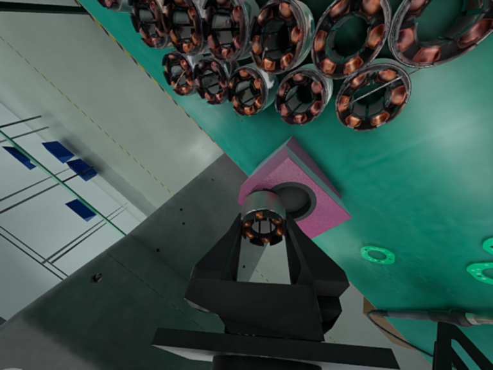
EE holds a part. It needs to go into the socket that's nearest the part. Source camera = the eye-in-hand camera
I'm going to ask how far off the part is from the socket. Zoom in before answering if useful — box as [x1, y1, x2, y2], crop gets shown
[180, 140, 320, 280]
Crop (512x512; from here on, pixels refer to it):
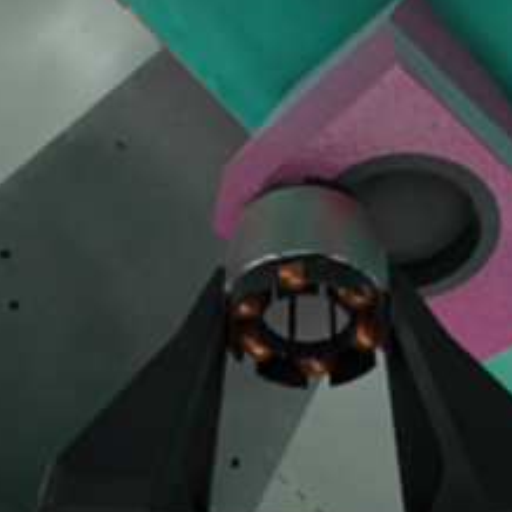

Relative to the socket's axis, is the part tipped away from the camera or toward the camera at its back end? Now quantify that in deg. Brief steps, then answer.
Leading end at (306, 230)
30 mm back along its center line: (305, 304)
If it were straight, that would be at (304, 303)
The difference has a component of 1.7 px away from the camera
At about 2.75 px/mm, that's 1.7 / 2.75 = 0.6 mm
Its back end leans asin(0.6 / 30) = 1° that way, so its leading end points toward the camera
Answer: 1 deg away

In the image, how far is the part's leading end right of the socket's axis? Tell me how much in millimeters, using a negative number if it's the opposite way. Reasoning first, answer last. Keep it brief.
Leading end at (306, 230), socket at (400, 233)
Gap along the axis ≈ 6.7 mm
Pushed straight in, it lands at (306, 217)
Its miss has a component of 92.1 px left
Scale that way ≈ 3.23 px/mm
Offset = 92.1 / 3.23 = 28.5 mm
Answer: -28.5

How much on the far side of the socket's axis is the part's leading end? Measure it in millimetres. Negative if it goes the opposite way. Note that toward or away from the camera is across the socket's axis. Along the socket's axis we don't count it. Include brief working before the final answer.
Leading end at (306, 230), socket at (400, 233)
Gap along the axis ≈ 6.7 mm
Pushed straight in, it lands at (306, 217)
Its miss has a component of 21.8 px toward the camera
Scale that way ≈ 2.5 px/mm
Offset = 21.8 / 2.5 = 8.7 mm
Answer: -8.7

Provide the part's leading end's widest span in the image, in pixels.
134

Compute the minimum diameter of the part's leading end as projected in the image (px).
102

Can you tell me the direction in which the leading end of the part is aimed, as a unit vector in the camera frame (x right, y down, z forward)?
[0.09, -0.56, 0.83]

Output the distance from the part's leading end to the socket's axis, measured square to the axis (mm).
29.8
